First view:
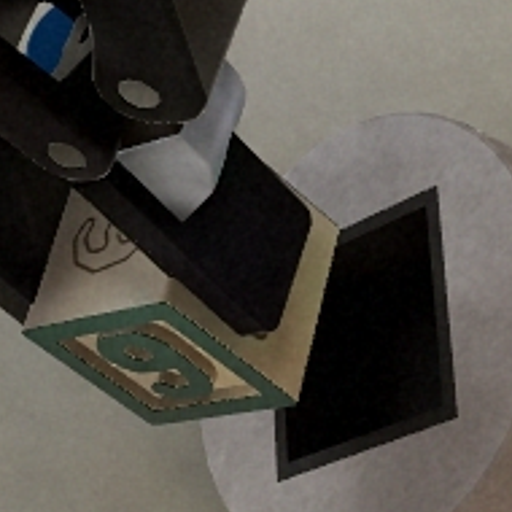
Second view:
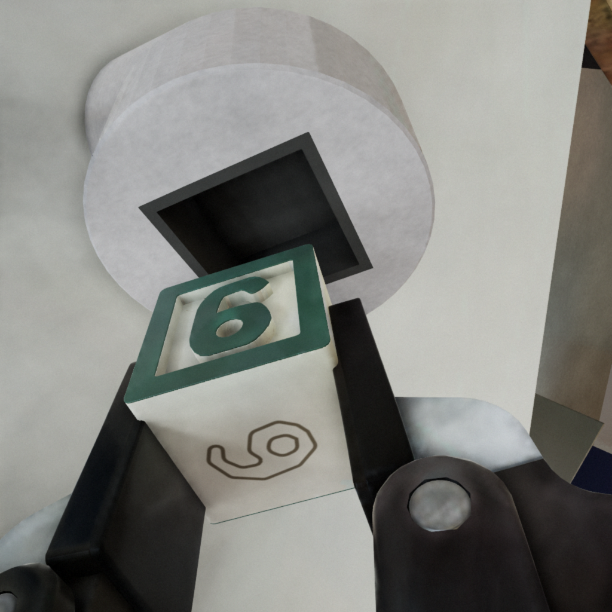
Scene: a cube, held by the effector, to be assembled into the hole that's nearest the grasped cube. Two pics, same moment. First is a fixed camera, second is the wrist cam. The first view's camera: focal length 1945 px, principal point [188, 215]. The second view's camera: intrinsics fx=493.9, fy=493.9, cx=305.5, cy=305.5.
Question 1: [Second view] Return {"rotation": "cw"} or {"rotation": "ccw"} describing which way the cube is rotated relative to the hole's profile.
{"rotation": "cw"}

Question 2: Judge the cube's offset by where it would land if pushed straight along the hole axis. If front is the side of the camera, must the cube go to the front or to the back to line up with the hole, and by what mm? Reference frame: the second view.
To the front, 4.5 mm.

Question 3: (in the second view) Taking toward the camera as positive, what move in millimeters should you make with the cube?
4.5 mm

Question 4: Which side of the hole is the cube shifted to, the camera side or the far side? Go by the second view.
The far side, 4.5 mm.

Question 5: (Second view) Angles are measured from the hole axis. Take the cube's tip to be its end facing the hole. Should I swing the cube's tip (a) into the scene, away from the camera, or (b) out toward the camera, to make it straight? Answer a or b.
b
